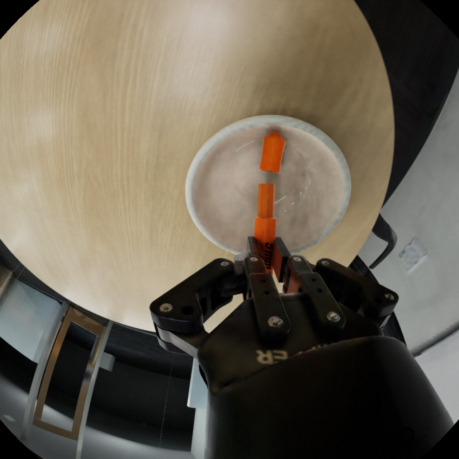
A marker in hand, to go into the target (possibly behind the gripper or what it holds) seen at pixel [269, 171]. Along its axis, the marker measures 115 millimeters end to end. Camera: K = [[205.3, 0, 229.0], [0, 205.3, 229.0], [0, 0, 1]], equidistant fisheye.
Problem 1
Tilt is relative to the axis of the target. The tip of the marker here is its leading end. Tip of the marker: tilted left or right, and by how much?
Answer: Left by 9°

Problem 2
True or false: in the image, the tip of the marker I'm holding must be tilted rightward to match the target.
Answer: True

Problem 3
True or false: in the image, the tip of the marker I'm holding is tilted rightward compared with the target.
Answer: False

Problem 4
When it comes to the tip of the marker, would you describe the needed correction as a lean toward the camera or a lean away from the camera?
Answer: Toward

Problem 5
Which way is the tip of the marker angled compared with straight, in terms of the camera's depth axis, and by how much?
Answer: Away from the camera, 7°

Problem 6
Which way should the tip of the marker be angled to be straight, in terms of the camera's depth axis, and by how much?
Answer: Toward the camera, 7°
